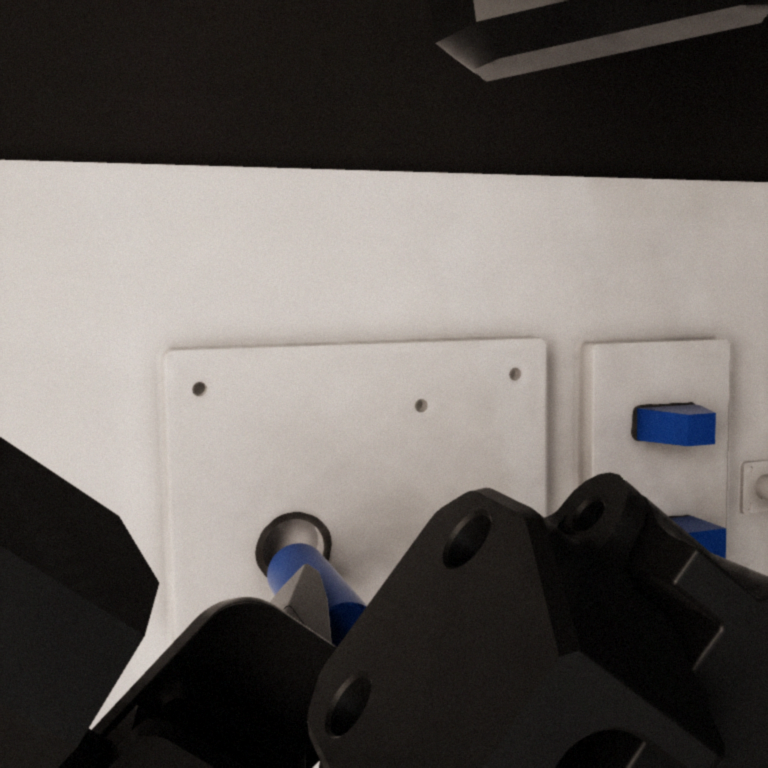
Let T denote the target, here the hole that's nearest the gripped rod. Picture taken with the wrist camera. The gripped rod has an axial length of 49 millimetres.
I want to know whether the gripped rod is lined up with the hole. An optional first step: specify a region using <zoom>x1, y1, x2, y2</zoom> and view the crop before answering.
<zoom>190, 500, 360, 670</zoom>
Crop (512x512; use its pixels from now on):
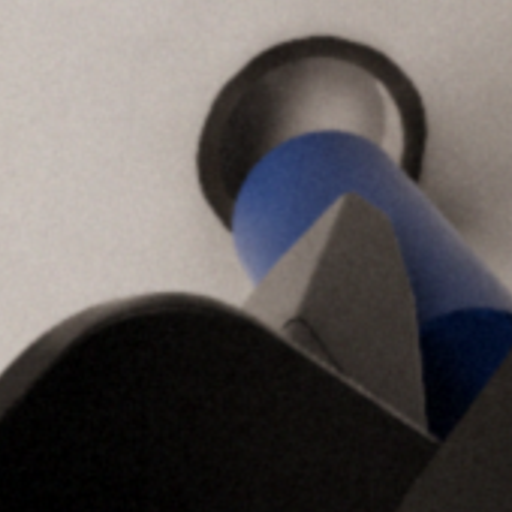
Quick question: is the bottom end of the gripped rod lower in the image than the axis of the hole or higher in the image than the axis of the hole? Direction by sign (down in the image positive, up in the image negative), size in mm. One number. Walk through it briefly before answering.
Leading end at (321, 218), hole at (313, 150)
Gap along the axis ≈ 6.7 mm
Pushed straight in, it lands at (305, 196)
Its miss has a component of 45.1 px down in the image
Scale that way ≈ 10.78 px/mm
Offset = 45.1 / 10.78 = 4.2 mm
Answer: 4.2
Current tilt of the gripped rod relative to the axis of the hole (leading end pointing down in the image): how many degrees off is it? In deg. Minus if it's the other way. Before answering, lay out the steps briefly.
Leading end at (321, 218)
30 mm back along its center line: (405, 331)
If it were straight, that would be at (405, 332)
The difference has a component of 0.7 px up in the image
At about 12.51 px/mm, that's 0.7 / 12.51 = 0.1 mm
Its rear end leans asin(0.1 / 30) = 0° that way
Answer: 0
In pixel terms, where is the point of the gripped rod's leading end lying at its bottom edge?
(322, 306)
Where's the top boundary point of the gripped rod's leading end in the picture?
(320, 129)
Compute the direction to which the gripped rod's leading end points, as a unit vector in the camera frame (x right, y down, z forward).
[-0.31, -0.09, 0.95]
